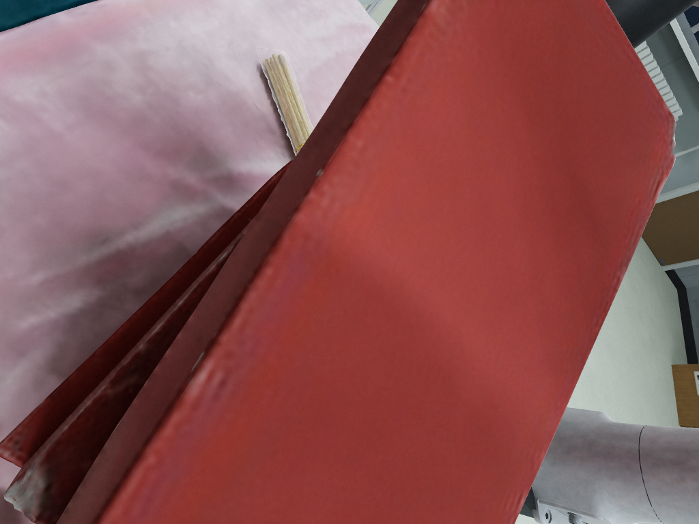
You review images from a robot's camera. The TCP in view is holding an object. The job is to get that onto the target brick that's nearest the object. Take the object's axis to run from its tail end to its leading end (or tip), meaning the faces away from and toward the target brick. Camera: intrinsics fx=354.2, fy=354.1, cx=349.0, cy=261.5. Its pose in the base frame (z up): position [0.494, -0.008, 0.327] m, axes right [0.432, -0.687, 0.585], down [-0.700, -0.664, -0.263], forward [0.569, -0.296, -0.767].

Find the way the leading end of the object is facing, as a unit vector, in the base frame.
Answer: [0.39, 0.07, -0.92]
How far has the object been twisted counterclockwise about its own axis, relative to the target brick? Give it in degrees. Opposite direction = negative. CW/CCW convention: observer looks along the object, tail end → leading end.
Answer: 11
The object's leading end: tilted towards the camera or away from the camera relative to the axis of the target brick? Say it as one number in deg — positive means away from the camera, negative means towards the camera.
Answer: 16
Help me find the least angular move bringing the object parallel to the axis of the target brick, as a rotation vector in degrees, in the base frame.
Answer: [-4, 23, 0]
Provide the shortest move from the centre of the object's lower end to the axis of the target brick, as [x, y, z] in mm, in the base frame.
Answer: [0.8, -0.8, 0.0]
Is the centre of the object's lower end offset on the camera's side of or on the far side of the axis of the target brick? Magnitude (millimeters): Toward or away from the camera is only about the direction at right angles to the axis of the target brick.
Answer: Camera's side, 1.1 mm
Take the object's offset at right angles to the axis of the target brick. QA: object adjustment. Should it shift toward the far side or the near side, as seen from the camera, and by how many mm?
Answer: Far side, 1.1 mm
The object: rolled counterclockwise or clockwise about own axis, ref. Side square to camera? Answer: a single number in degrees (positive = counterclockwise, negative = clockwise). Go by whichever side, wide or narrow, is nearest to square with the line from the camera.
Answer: -11
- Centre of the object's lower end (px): (373, 298)
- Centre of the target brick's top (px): (315, 315)
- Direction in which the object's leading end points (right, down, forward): [-0.42, -0.08, 0.91]
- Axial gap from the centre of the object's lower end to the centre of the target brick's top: 50.2 mm
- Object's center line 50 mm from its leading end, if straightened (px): (474, 269)
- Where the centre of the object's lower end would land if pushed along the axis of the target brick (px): (313, 315)
